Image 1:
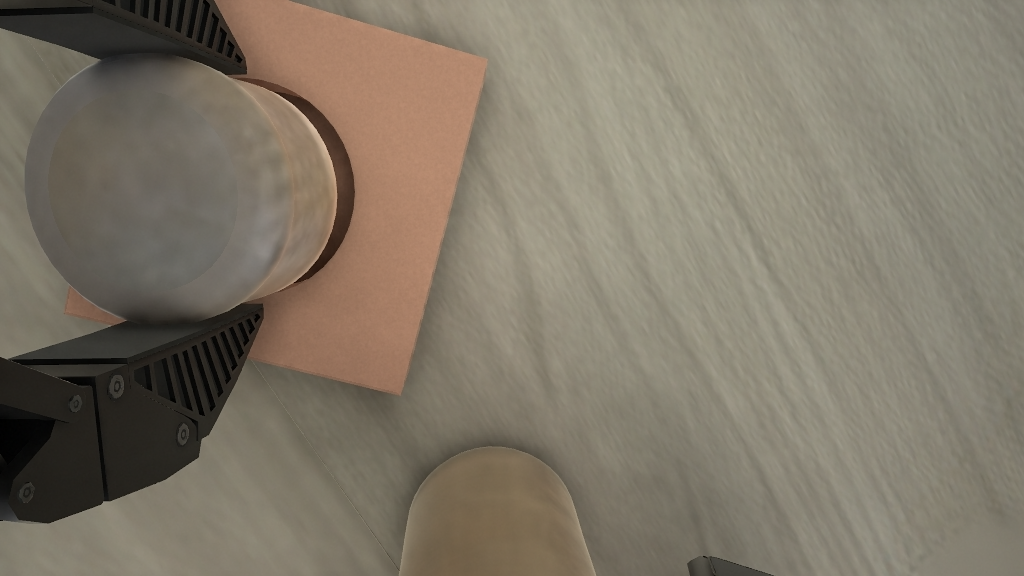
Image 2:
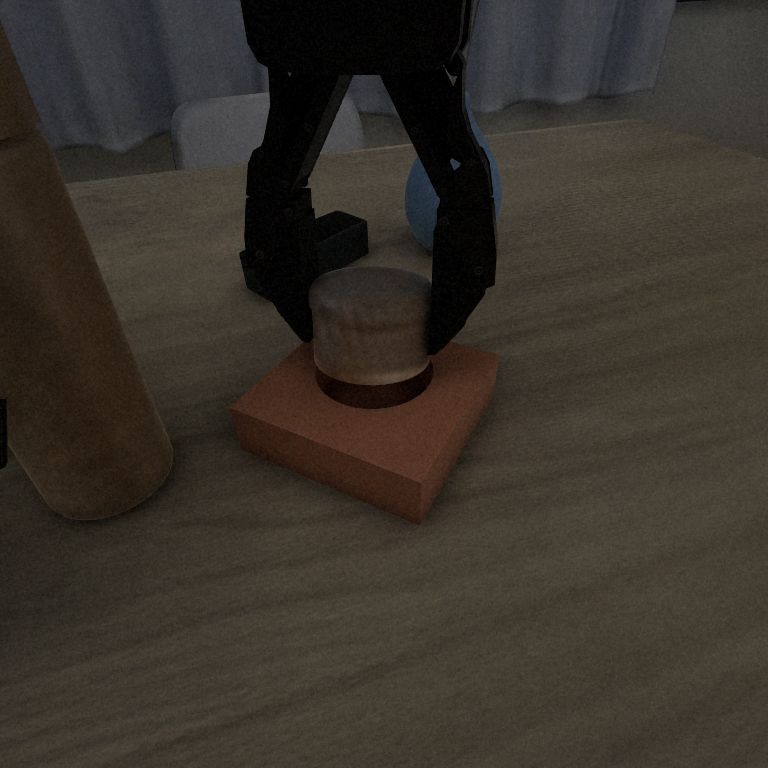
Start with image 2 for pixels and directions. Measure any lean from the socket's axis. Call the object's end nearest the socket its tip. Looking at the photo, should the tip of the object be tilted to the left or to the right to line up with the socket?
To the right.
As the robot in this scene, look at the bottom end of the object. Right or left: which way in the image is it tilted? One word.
left
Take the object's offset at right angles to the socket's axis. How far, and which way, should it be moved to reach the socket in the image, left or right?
0.8 mm right
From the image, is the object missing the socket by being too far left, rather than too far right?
Yes
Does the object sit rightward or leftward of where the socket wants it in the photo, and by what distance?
Leftward, 0.8 mm
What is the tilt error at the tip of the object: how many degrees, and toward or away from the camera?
9.0° toward the camera
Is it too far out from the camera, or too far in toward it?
Too far out from the camera, 1.2 mm.
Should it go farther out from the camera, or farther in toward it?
Farther in toward the camera, 1.2 mm.
